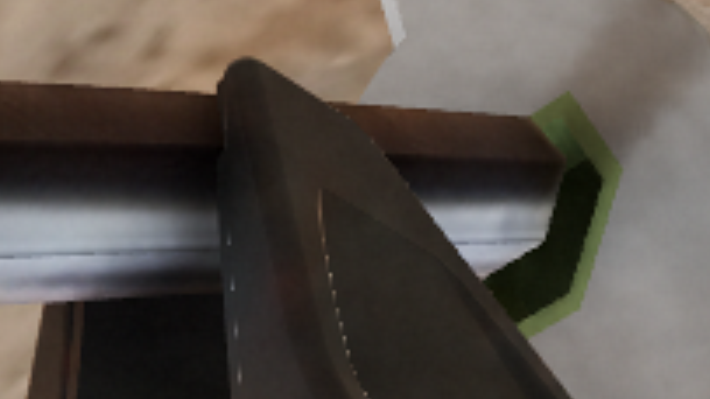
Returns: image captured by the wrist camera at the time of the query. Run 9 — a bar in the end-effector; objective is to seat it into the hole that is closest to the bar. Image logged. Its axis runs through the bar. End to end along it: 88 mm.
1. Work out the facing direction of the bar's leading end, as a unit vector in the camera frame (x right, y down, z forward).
[0.59, 0.07, 0.80]
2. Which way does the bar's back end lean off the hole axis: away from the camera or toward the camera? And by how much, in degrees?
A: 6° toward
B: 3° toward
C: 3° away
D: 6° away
A
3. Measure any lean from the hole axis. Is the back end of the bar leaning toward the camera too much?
Yes
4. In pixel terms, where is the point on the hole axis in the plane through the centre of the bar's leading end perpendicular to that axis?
x=508, y=226
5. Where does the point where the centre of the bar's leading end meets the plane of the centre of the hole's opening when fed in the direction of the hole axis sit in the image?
x=527, y=201
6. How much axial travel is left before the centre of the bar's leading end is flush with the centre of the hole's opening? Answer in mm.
2.2 mm
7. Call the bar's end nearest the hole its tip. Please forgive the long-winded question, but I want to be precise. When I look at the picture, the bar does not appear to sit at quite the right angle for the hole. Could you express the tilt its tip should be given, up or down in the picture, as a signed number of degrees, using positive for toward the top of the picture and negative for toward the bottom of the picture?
-7°
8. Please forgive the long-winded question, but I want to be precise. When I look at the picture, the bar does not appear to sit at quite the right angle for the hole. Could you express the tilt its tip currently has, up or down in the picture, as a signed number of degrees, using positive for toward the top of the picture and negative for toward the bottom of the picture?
+7°
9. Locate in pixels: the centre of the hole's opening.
x=523, y=229
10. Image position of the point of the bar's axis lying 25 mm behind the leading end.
x=343, y=200
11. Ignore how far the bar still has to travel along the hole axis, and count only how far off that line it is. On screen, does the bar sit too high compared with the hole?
Yes
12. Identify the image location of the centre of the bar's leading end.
x=512, y=198
